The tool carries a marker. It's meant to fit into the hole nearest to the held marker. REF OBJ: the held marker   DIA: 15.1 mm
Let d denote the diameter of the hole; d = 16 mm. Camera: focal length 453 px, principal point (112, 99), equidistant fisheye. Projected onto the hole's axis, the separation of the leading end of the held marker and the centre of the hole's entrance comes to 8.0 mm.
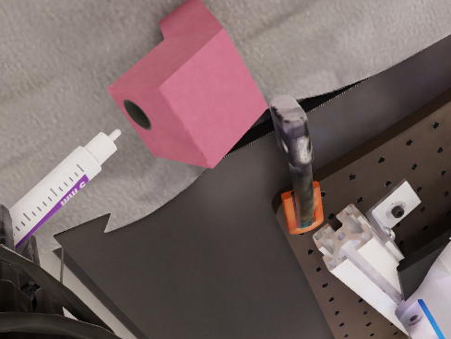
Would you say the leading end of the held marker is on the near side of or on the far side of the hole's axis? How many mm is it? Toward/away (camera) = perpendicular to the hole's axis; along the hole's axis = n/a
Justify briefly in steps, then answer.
Leading end at (119, 130), hole at (137, 114)
Gap along the axis ≈ 8.0 mm
Pushed straight in, it lands at (131, 119)
Its miss has a component of 7.2 px to the far side
Scale that way ≈ 0.73 px/mm
Offset = 7.2 / 0.73 = 9.9 mm
=> Far side, 9.9 mm
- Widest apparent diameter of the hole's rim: 35 px
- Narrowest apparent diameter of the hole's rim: 12 px
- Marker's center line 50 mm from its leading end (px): (42, 202)
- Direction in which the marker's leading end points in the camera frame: [0.70, -0.64, 0.31]
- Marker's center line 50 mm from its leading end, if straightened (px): (40, 201)
